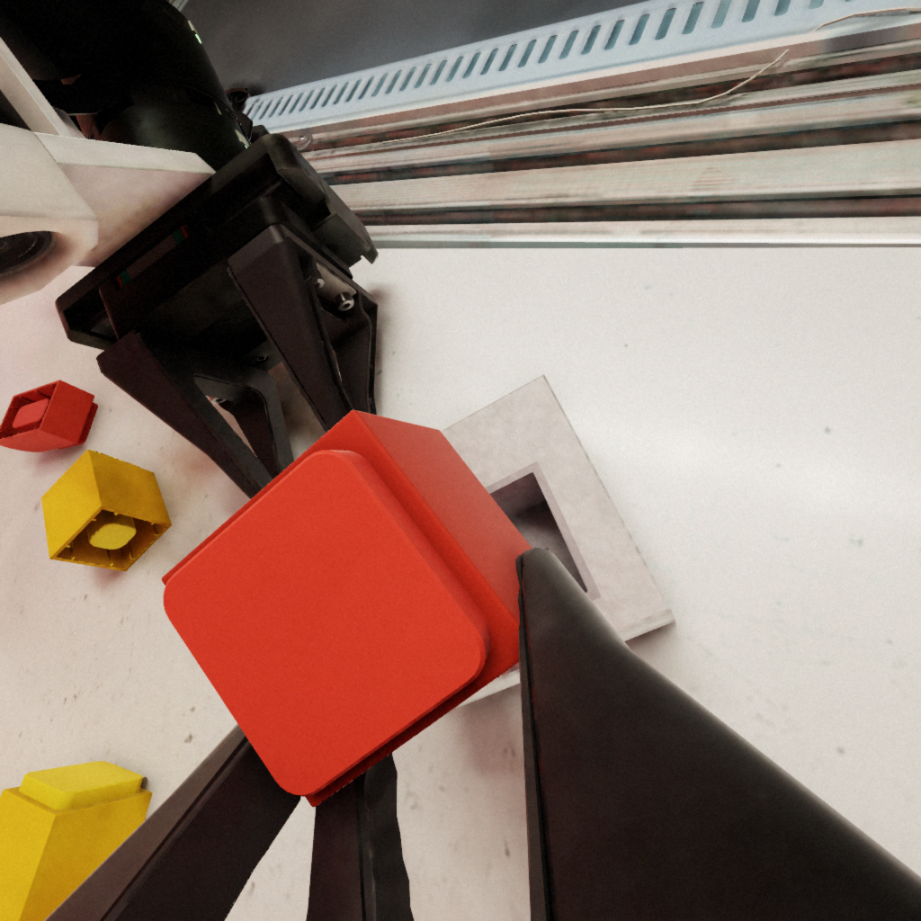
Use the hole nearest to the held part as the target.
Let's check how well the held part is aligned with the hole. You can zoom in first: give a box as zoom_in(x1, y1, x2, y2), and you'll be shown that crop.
zoom_in(230, 320, 780, 870)
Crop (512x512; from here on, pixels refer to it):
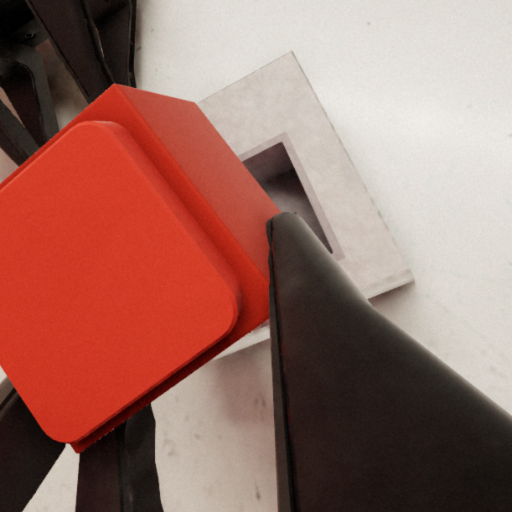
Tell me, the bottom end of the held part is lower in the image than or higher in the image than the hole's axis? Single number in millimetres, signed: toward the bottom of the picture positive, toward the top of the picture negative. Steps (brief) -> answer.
Leading end at x=182, y=211, hole at x=250, y=219
Gap along the axis ≈ 34.0 mm
Pushed straight in, it lands at x=242, y=237
Its miss has a component of 20.4 px toward the bottom of the picture
Scale that way ≈ 3.8 px/mm
Offset = 20.4 / 3.8 = 5.4 mm
So: +5.4
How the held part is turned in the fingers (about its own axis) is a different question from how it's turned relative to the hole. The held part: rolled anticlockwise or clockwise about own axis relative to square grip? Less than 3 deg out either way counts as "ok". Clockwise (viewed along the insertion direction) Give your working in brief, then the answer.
Across its leading end, its midline runs from x=136, y=149 to x=231, y=276
Square in the fingers, that would run from x=149, y=141 to x=216, y=284
So it's rolled about 13° anticlockwise
So: anticlockwise
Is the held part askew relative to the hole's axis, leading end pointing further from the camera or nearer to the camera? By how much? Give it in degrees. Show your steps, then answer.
Leading end at x=182, y=211
30 mm back along its center line: x=123, y=252
If it were straight, that would be at x=85, y=169
The difference has a component of 58.2 px nearer to the camera
At about 5.54 px/mm, that's 58.2 / 5.54 = 10.5 mm
Its tail end leans asin(10.5 / 30) = 20° that way, so its leading end points further from the camera
So: 20 deg further
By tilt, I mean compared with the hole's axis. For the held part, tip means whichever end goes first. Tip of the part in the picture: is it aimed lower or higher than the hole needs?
higher
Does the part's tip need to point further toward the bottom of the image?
Yes
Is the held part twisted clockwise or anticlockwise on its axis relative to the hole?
anticlockwise
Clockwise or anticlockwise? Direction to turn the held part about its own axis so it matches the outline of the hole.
clockwise
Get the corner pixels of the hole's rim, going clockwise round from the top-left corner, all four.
x=182, y=191, x=282, y=141, x=333, y=252, x=216, y=303
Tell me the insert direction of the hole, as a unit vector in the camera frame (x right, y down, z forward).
[0.41, 0.36, 0.84]
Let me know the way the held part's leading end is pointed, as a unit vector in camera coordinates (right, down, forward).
[0.20, -0.01, 0.98]
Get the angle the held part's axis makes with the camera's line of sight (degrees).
19
